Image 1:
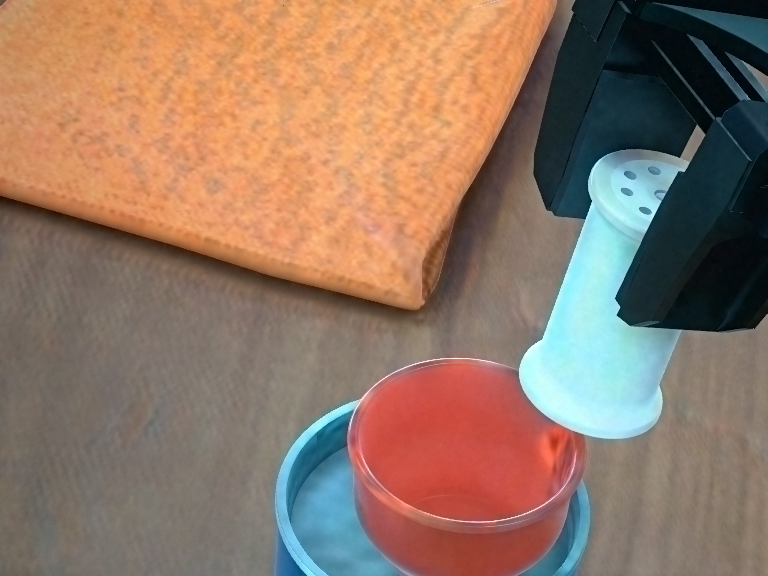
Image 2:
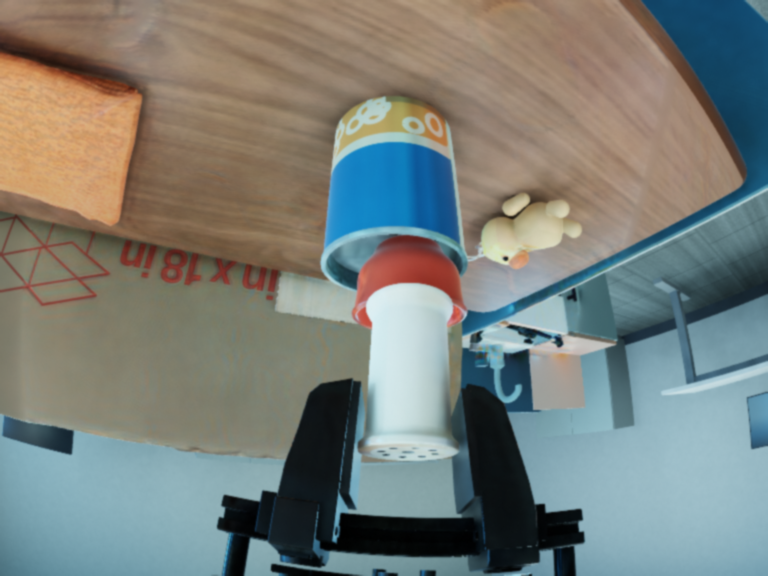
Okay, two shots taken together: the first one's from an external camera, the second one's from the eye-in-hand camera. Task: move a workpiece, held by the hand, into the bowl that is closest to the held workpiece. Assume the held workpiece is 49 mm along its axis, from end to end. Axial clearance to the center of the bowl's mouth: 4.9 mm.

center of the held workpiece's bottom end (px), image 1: (589, 390)
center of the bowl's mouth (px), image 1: (467, 439)
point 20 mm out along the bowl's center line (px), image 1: (477, 366)
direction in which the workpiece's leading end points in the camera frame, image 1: [-0.25, 0.77, 0.58]
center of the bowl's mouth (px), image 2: (409, 317)
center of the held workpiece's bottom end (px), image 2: (409, 307)
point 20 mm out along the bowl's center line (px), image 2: (410, 366)
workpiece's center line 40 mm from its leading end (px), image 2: (408, 423)
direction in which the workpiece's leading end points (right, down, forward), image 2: [0.04, -0.82, 0.56]
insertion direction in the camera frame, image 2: [0.01, -0.92, 0.39]
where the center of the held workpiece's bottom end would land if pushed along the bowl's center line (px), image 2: (409, 293)
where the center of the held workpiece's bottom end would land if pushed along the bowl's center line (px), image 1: (586, 407)
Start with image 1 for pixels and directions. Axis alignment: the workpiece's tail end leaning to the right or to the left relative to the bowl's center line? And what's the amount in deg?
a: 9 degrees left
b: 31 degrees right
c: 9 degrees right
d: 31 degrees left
c
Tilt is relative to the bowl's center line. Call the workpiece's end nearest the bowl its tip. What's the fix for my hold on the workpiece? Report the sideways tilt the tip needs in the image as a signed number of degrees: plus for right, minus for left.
9°
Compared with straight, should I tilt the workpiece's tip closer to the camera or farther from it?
Farther from the camera.
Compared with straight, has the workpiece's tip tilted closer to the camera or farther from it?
Closer to the camera.
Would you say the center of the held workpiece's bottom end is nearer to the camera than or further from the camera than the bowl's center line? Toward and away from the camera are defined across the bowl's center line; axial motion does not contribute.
further
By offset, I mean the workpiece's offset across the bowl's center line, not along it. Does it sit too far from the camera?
Yes.
